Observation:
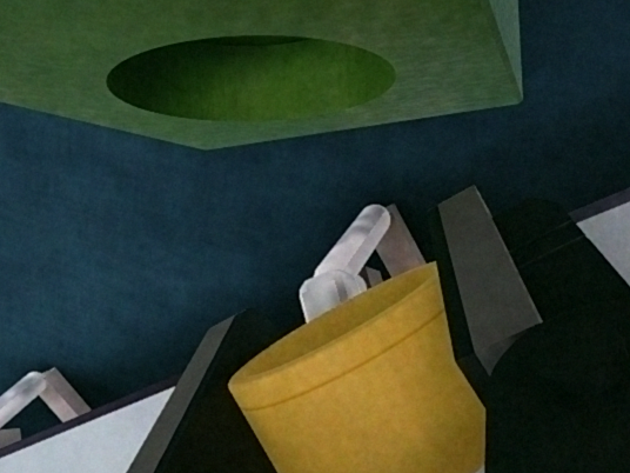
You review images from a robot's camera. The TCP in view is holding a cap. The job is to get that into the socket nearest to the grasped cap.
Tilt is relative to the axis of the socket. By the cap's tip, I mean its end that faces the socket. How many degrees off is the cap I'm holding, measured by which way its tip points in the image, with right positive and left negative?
-26°
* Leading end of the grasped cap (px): (338, 318)
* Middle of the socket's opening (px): (255, 88)
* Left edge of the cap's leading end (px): (227, 380)
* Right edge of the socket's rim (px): (394, 82)
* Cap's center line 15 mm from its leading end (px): (397, 425)
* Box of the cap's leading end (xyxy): [227, 258, 452, 386]
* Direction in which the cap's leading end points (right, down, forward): [-0.48, -0.88, -0.02]
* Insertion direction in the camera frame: [-0.06, -1.00, -0.02]
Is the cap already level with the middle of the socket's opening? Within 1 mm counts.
No
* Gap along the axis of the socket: 28.3 mm
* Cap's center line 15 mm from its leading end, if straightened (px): (345, 440)
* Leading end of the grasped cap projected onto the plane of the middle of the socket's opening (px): (325, 86)
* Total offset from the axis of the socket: 8.4 mm
